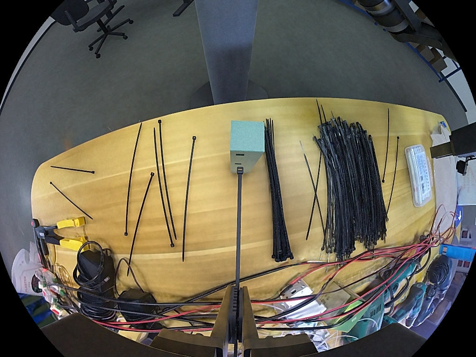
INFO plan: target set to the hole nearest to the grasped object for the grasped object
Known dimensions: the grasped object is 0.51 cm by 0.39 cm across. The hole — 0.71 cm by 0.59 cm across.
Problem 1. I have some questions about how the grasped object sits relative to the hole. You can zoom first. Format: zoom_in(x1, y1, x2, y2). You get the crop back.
zoom_in(190, 120, 290, 220)
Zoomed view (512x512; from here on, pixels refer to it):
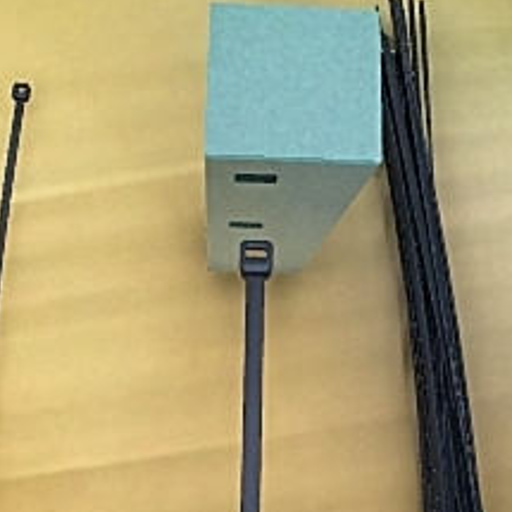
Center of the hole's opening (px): (255, 178)
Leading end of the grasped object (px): (256, 243)
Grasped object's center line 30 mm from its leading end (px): (252, 436)
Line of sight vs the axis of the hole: 76°
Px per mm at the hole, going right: 6.1
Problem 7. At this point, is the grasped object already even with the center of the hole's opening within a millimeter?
No
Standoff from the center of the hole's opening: 12 mm
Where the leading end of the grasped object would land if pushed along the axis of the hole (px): (257, 167)
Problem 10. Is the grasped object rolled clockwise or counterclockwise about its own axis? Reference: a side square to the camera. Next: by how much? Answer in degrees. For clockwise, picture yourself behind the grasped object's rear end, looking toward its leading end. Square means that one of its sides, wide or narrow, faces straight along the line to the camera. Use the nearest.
Unclear from this view: probably between 13° clockwise and 21° counterclockwise. A closer look or another angle would help.
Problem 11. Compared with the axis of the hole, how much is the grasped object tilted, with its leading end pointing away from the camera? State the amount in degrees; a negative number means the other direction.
12
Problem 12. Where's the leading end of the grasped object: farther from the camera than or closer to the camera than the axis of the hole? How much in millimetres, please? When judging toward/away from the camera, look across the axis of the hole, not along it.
Closer, 7 mm
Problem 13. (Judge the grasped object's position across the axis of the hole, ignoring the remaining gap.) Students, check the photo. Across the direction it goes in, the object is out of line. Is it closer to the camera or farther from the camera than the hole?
Closer
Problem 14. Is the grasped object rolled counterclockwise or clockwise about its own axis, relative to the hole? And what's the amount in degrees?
Can't tell exactly from this view: somewhere between 7° clockwise and 27° counterclockwise. I'd look again from closer, or from another side.
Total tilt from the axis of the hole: 12°
